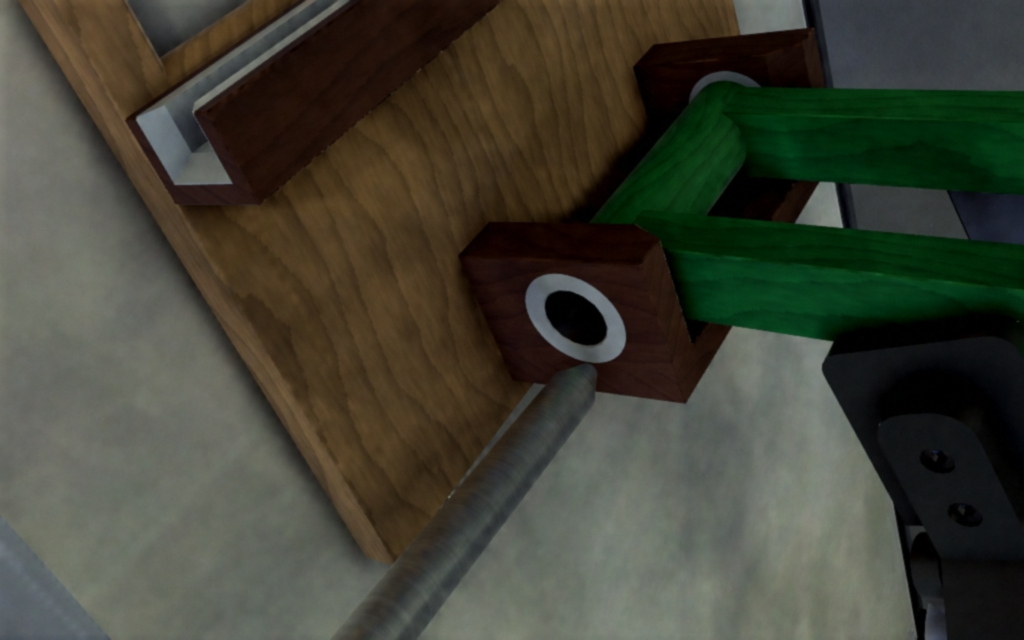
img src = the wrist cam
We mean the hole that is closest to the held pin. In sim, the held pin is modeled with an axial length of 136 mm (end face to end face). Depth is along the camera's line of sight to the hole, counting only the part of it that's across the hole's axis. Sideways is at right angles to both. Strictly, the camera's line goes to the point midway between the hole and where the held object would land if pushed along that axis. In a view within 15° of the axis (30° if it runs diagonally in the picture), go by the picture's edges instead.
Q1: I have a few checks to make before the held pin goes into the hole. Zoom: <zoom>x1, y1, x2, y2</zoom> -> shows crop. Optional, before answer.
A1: <zoom>450, 260, 690, 500</zoom>
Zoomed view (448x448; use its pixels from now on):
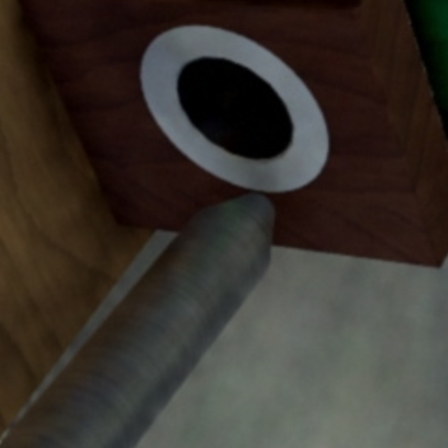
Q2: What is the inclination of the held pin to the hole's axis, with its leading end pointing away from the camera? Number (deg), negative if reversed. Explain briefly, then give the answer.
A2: If it were straight, the held pin would be seen about 54° from end-on
It's seen about 38° from end-on
Its rear end leans 54 - 38 = 16° nearer to the camera, so its leading end points further from the camera
Answer: 16
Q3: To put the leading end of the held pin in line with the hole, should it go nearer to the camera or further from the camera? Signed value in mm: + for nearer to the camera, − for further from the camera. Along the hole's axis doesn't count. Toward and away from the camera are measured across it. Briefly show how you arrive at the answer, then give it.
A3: Leading end at [258, 207], hole at [233, 109]
Gap along the axis ≈ 3.2 mm
Pushed straight in, it lands at [273, 187]
Its miss has a component of 39.3 px further from the camera
Scale that way ≈ 6.09 px/mm
Offset = 39.3 / 6.09 = 6.5 mm
Answer: 6.5
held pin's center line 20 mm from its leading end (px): [175, 312]
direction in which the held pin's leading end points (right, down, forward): [0.45, -0.44, 0.78]
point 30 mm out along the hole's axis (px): [74, 318]
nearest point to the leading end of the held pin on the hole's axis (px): [218, 129]
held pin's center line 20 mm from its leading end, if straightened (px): [159, 346]
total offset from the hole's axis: 10.1 mm
